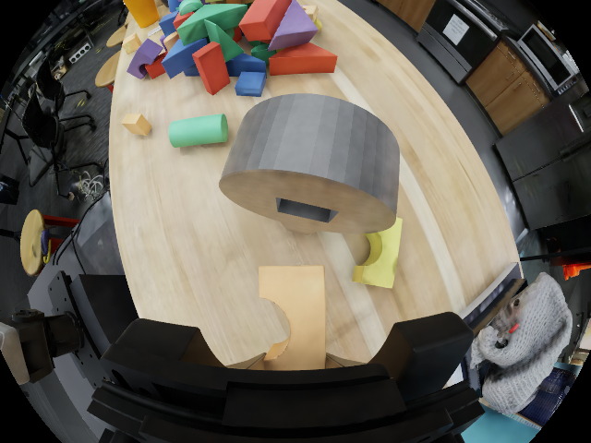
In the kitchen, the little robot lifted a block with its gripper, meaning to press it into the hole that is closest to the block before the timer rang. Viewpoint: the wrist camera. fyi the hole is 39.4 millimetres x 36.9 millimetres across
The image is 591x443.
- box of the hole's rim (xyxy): [275, 197, 339, 223]
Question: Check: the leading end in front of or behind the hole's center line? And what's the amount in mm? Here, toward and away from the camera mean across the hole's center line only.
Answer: Can't tell exactly from this view: probably between 5.0 mm in front and 7.0 mm behind. A closer look or another angle would help.
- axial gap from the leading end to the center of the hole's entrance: 37.0 mm
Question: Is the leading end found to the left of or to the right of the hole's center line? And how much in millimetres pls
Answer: right, 0.3 mm
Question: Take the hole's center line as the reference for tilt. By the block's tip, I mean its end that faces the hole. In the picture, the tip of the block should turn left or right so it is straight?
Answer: right
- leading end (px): (293, 265)
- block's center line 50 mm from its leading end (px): (295, 340)
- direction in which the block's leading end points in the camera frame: [-0.02, -0.98, 0.21]
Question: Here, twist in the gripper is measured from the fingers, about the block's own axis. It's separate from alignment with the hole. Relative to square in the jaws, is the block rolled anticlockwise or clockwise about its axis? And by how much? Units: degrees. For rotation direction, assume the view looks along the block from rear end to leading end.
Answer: anticlockwise, 6 degrees
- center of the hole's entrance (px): (305, 211)
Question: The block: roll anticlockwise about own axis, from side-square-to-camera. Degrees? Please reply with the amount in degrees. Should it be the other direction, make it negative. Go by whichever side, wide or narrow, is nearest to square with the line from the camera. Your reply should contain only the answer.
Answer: 5
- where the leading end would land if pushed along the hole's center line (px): (305, 211)
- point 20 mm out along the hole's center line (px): (298, 240)
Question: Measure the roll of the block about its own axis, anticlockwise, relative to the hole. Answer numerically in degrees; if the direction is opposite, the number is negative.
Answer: 7
